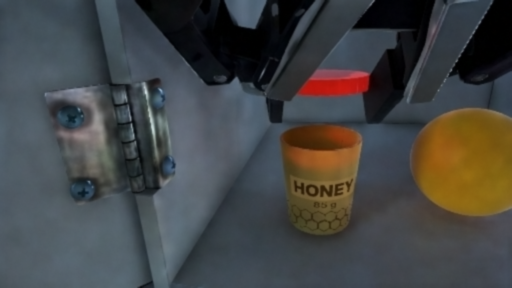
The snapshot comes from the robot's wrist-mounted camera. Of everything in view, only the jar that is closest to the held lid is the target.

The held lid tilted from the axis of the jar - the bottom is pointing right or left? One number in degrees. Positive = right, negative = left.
-1
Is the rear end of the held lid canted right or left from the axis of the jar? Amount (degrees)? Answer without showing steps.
1 deg right
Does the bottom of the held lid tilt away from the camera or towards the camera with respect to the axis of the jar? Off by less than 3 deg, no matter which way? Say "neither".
neither
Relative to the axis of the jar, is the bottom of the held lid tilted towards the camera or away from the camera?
Towards
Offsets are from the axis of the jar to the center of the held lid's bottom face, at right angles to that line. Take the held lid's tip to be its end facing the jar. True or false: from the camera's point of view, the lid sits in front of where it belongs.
False
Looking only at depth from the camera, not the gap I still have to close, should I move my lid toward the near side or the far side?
Toward the near side.
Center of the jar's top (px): (320, 136)
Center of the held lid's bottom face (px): (321, 88)
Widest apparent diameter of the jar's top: 83 px
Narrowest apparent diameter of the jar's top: 26 px
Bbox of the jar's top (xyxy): [279, 124, 362, 151]
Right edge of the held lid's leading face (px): (368, 88)
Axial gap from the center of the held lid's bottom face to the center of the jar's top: 0.026 m
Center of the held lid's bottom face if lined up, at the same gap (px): (321, 90)
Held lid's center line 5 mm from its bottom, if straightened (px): (321, 79)
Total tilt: 2 deg
